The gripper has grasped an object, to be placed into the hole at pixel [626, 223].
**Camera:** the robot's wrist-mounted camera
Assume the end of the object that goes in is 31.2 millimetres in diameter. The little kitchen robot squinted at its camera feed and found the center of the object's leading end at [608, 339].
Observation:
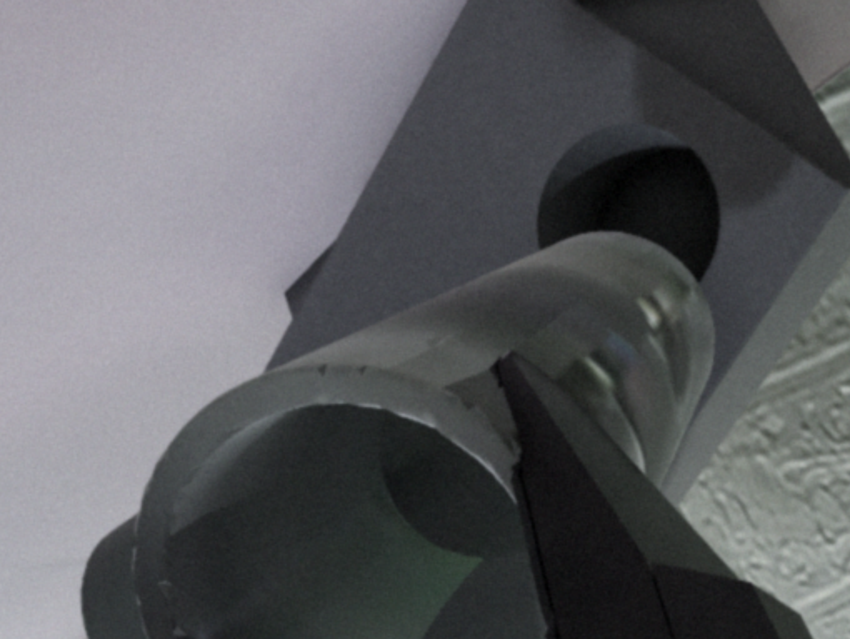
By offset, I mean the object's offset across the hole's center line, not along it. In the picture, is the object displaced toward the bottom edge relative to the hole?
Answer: Yes
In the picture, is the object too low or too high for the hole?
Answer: It's too low in the picture.
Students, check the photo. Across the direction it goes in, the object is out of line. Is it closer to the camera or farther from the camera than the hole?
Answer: Closer
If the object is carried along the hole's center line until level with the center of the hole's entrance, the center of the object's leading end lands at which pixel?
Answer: [670, 341]
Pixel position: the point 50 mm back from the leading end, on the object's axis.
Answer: [535, 413]
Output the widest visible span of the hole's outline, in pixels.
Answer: 199 px
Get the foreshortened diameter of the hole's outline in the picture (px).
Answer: 181 px
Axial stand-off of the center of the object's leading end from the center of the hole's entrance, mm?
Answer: 30.2 mm
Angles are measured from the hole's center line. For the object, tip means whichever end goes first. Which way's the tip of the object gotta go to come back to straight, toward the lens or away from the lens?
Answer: Toward
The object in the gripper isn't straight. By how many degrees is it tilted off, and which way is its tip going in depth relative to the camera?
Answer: 13°, tip away from the camera
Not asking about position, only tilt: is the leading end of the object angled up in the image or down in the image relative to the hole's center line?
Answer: up
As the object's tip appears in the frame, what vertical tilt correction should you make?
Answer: Tip tilted down
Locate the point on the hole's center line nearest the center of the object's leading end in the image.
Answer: [557, 203]
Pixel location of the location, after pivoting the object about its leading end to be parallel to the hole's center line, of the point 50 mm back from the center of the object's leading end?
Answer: [449, 334]
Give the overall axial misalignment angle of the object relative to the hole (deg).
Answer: 15 deg
